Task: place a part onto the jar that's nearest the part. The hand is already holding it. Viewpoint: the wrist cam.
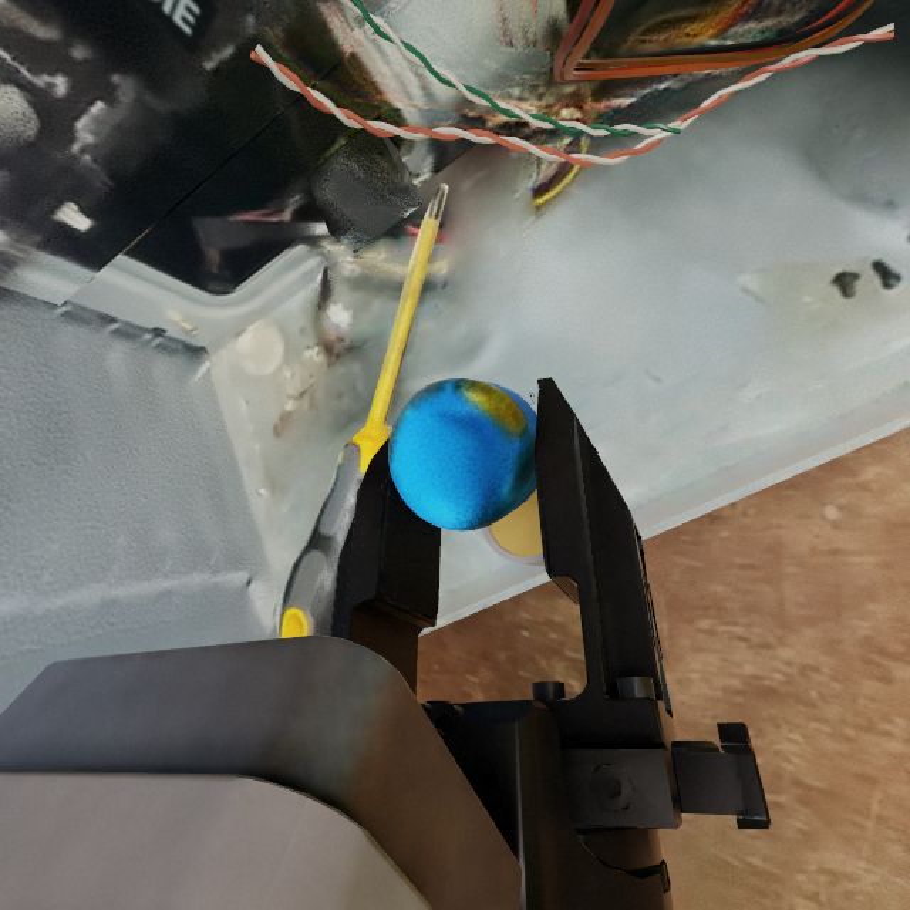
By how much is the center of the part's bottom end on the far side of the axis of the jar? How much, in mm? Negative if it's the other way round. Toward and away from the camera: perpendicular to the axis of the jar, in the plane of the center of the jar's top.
+4
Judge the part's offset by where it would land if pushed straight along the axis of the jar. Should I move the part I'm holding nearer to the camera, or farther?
I should move it nearer.
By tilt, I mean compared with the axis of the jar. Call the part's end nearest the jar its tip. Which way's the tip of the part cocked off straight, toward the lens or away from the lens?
Away
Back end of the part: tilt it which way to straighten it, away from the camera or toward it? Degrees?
Away from the camera, 3°
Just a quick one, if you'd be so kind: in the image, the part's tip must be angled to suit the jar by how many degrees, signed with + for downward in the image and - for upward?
+9°
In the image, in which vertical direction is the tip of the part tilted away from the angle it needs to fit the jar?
Up
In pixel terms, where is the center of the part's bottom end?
(480, 450)
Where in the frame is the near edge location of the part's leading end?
(547, 457)
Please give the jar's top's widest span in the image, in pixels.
92
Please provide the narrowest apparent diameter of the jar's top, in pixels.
87
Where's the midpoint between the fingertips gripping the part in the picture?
(479, 399)
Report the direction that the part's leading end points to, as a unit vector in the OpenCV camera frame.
[0.35, -0.07, 0.94]
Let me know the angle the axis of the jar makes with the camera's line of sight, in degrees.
16
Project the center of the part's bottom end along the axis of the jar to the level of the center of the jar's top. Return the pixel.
(517, 461)
